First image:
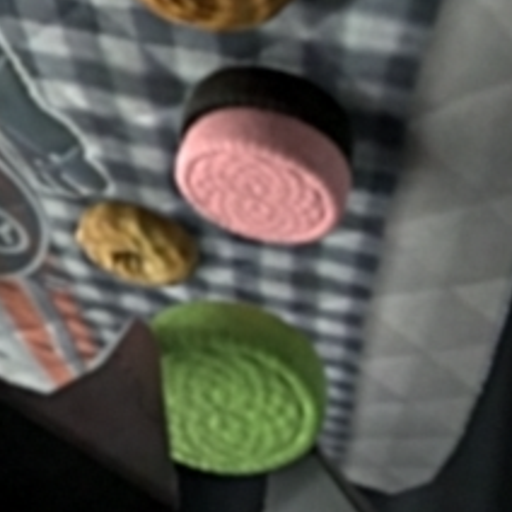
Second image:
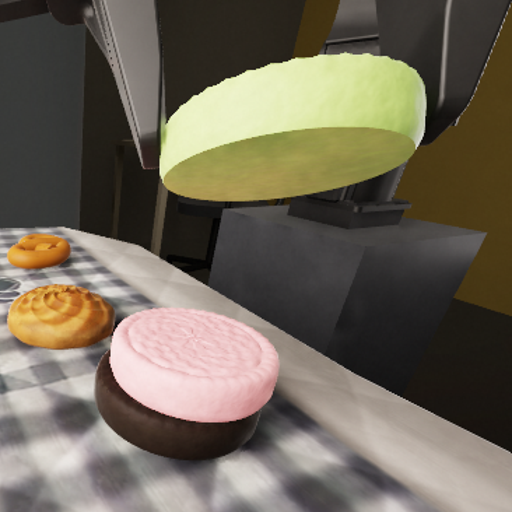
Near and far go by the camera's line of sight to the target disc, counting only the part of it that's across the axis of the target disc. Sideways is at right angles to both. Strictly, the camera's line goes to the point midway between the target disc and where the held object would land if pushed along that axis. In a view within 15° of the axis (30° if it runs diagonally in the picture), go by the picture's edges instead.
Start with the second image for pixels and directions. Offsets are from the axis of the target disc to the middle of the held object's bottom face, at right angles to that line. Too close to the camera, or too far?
Too close.

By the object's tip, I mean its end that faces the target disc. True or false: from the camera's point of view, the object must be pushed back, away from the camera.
True

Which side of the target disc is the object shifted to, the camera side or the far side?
The camera side, 2 mm.

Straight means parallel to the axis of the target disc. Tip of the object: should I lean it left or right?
Left.

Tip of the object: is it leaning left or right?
Right.

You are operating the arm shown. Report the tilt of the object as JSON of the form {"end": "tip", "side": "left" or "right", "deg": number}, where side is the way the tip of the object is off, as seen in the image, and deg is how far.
{"end": "tip", "side": "right", "deg": 10}

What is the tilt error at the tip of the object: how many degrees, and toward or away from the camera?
21° toward the camera

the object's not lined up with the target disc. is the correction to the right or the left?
to the left
